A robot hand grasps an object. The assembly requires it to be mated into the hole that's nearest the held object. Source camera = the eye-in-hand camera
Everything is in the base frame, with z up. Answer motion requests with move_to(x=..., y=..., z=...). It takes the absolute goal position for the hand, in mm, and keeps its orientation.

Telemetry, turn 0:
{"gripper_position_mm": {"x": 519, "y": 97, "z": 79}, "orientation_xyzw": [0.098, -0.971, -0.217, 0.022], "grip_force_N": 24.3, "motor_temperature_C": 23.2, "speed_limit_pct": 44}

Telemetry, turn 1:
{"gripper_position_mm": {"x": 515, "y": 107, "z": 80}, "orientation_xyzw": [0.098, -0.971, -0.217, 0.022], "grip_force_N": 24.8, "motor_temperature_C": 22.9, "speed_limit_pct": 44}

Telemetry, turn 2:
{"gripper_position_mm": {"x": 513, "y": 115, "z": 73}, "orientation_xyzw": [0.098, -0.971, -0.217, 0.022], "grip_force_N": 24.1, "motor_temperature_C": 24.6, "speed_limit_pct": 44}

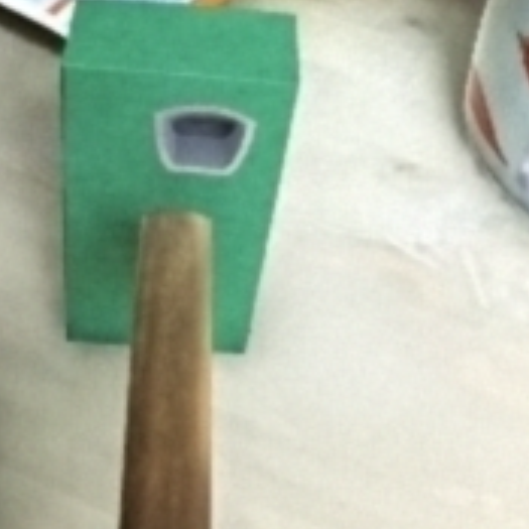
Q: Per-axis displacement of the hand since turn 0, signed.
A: {"x": -6, "y": 18, "z": -6}
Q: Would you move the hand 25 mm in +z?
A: move_to(x=513, y=115, z=98)
